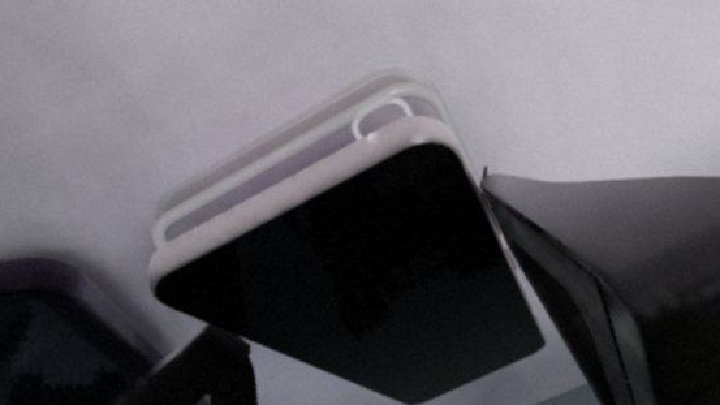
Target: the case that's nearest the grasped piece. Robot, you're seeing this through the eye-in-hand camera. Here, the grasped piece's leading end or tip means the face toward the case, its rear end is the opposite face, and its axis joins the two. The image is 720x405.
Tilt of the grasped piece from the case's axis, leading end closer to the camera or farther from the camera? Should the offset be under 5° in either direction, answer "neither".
neither
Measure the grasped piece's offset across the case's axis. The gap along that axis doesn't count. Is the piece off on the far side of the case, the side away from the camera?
No
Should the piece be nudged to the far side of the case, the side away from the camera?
Yes
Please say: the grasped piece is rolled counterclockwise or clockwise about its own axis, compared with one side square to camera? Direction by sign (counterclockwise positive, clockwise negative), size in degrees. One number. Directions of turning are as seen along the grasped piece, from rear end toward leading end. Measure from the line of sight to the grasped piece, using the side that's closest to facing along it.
14
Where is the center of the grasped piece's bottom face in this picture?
(414, 308)
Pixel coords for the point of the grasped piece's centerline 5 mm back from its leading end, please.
(418, 320)
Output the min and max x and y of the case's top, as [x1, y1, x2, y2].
[124, 65, 543, 383]
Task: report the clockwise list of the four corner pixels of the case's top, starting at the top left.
(124, 239), (430, 65), (543, 318), (406, 383)
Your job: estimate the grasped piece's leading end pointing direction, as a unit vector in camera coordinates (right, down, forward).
[-0.32, -0.81, 0.49]
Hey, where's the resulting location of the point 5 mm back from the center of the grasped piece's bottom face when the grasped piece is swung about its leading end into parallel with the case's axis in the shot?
(418, 320)
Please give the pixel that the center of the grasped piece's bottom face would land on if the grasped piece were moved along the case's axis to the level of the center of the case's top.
(408, 289)
